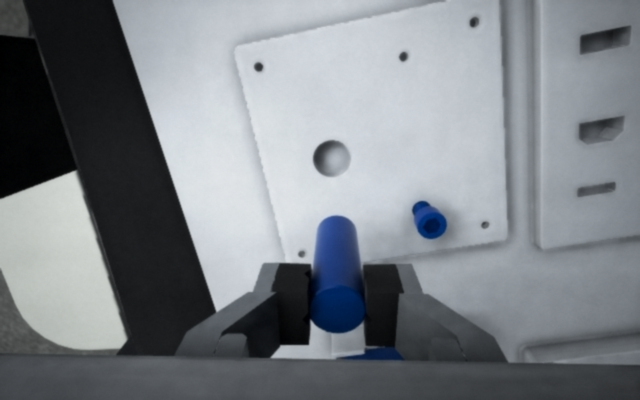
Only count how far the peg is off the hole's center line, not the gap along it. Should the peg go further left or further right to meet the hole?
left
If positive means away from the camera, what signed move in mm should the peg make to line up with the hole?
-23.2 mm
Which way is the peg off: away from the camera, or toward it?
away
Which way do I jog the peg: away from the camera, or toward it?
toward
